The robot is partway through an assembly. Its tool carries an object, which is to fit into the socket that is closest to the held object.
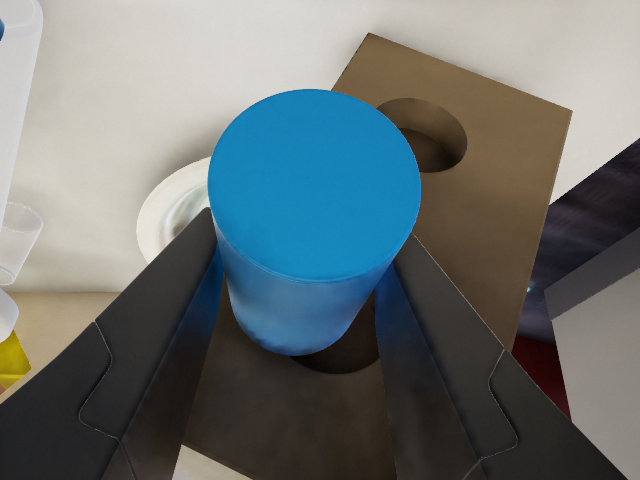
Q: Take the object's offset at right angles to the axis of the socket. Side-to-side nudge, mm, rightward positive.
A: 9.7 mm

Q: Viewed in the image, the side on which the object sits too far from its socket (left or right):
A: Left

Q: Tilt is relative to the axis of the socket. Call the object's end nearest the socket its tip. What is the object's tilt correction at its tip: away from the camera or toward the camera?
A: The tip needs 14.5° toward the camera.
